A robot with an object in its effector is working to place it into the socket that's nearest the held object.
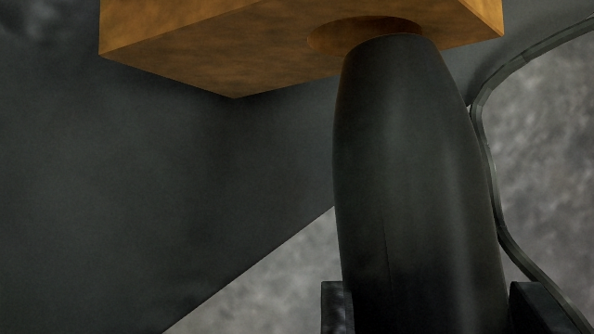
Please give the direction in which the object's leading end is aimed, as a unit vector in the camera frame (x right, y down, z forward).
[-0.10, -0.96, 0.26]
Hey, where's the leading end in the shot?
[388, 51]
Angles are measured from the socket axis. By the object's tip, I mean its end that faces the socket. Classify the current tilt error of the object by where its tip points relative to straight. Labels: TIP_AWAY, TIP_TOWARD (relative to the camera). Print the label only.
TIP_AWAY
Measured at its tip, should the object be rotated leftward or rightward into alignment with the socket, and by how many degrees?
Rightward, 5.1°
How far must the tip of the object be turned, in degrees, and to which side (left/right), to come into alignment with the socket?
5.1 degrees, right
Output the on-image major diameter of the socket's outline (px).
117 px
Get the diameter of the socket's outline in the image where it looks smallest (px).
42 px
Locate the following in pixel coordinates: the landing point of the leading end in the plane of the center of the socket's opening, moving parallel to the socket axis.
[387, 36]
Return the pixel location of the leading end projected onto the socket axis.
[365, 53]
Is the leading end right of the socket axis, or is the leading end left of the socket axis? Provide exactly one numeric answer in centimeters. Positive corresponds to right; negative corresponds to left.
0.62
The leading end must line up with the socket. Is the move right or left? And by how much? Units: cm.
left, 0.62 cm
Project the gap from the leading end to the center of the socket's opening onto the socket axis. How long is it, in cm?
0.43 cm
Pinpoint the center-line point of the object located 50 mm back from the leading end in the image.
[415, 233]
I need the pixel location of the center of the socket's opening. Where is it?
[365, 38]
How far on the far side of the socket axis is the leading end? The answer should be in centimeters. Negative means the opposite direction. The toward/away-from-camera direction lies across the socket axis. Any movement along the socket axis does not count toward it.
-0.07
